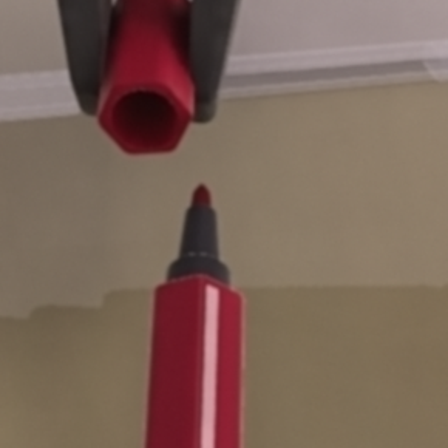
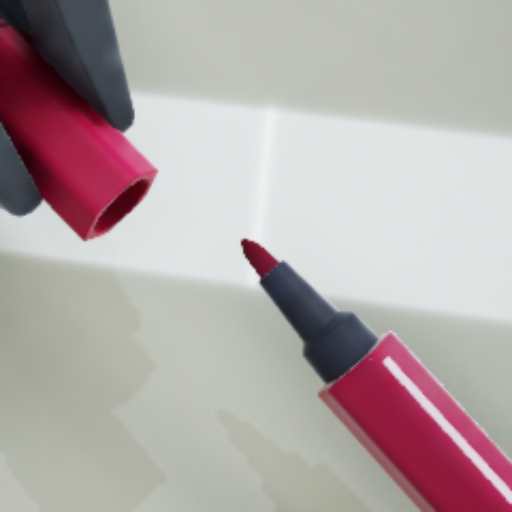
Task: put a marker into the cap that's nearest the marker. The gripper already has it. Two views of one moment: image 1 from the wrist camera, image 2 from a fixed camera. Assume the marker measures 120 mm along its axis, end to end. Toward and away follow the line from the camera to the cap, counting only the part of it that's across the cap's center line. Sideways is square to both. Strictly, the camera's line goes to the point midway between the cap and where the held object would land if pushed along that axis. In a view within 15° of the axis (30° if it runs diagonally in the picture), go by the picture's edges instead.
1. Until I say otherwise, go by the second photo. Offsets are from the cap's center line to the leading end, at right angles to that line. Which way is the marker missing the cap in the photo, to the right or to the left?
It's missing it to the right.

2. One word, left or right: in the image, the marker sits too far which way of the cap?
right

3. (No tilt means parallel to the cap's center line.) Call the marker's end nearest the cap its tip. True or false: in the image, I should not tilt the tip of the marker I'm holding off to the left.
False

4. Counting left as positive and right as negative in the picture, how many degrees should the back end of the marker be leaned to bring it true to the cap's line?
-3.0°

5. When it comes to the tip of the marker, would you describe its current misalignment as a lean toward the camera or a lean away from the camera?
Toward

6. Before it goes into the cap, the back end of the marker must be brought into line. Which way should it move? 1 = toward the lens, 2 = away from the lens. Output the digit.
1

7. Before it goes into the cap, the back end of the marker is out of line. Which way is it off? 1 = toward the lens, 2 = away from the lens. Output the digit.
2
